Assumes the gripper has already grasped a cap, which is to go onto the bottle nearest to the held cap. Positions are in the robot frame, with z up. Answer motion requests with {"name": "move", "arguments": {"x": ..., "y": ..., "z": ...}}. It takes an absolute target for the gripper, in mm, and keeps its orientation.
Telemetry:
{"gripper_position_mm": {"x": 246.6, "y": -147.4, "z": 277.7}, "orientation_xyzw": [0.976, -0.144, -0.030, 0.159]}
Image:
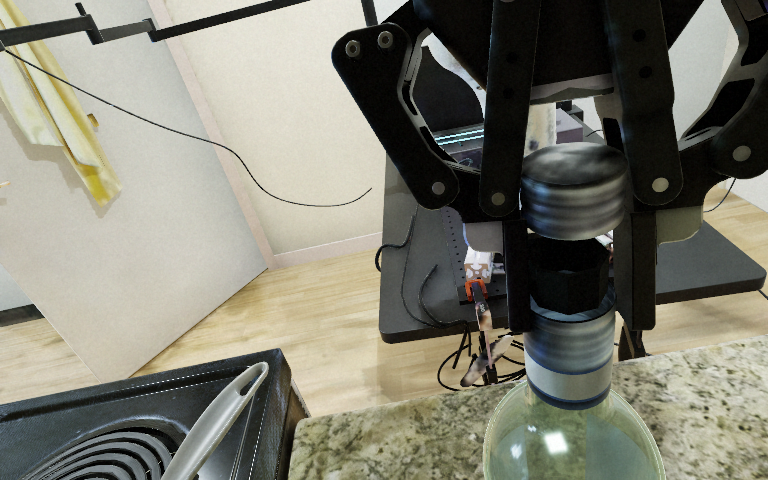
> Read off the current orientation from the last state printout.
[0.976, -0.144, -0.030, 0.159]
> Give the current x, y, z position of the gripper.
{"x": 246.6, "y": -147.4, "z": 277.7}
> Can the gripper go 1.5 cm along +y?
{"name": "move", "arguments": {"x": 246.6, "y": -132.4, "z": 277.7}}
